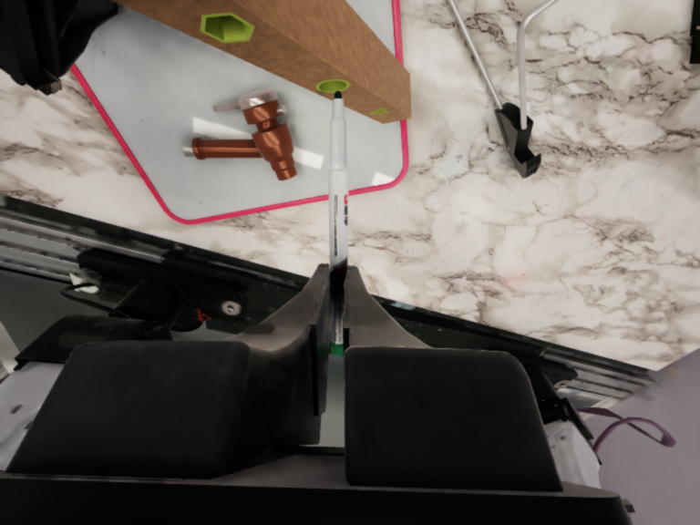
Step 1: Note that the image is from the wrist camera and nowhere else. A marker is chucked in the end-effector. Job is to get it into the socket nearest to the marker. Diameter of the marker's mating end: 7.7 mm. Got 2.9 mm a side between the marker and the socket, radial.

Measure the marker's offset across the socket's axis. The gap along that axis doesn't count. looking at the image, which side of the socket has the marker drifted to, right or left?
right

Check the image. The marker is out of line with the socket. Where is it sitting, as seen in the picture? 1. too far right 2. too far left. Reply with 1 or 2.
1

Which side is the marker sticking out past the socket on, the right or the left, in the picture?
right

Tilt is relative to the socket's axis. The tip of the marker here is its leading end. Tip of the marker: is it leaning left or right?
Right.

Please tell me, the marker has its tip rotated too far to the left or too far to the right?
Too far to the right.

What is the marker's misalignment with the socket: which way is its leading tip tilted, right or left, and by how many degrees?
Right, 5 degrees

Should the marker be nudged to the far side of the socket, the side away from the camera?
Yes
